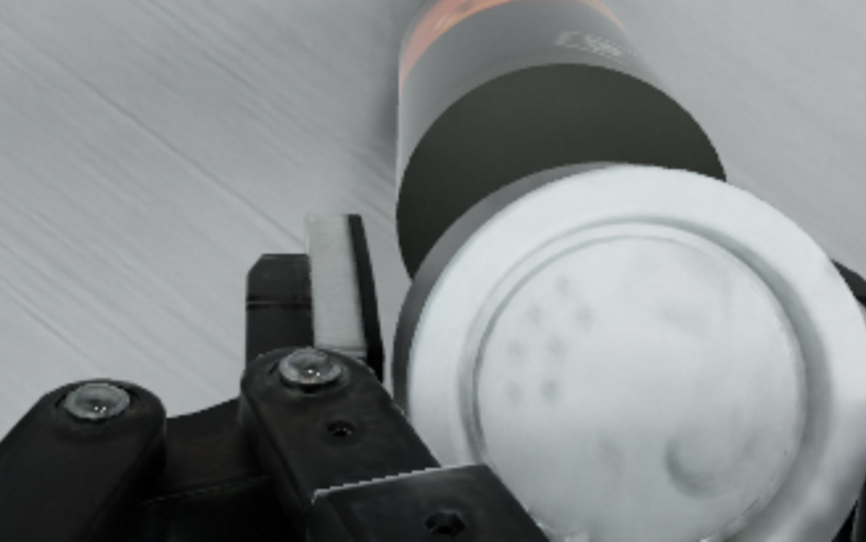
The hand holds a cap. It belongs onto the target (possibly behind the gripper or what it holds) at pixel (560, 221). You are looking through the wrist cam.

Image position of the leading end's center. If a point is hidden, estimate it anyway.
x=603, y=372

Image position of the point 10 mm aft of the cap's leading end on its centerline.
x=633, y=395

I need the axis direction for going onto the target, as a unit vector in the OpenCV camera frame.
[0.15, -0.28, 0.95]

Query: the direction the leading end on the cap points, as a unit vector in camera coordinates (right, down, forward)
[0.03, -0.01, 1.00]

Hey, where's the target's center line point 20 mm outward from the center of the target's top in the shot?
x=579, y=285

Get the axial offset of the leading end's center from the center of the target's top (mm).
39.9

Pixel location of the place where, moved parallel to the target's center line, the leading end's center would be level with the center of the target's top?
x=559, y=225

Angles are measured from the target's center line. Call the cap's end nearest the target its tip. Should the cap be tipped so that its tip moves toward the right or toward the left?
Its tip should move toward the right.

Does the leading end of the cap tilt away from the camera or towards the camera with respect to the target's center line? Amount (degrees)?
12.9° away

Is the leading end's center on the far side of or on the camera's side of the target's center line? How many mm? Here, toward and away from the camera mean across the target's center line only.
0.5 mm to the far side
